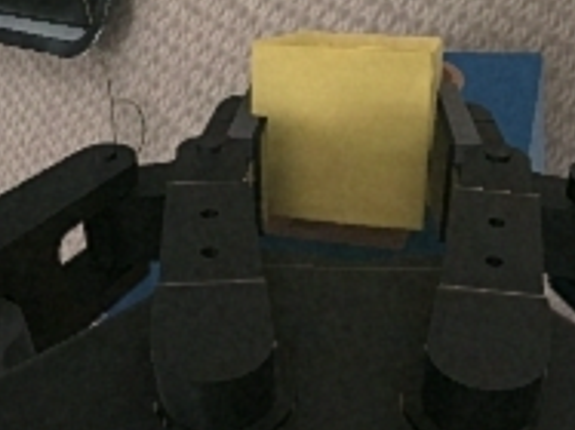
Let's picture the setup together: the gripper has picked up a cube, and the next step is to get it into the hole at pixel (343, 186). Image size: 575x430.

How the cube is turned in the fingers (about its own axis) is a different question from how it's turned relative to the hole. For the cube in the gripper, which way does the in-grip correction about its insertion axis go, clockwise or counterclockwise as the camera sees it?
counterclockwise
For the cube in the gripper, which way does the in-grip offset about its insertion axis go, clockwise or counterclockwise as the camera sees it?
clockwise
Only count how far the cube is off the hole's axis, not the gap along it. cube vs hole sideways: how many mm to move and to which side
1.4 mm, left
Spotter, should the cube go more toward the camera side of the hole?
No
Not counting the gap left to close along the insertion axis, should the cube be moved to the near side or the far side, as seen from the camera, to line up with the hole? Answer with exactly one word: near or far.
far
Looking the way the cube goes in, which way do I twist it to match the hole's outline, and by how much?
Clockwise, 9°
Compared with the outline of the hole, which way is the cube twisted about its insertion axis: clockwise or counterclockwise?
It's twisted counterclockwise.
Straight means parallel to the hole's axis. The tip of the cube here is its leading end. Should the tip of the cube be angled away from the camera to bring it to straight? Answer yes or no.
yes
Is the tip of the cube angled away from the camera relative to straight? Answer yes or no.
no
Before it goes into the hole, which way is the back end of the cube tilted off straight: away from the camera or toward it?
The back end is tilted 18° away from the camera.
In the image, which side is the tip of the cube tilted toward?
Left
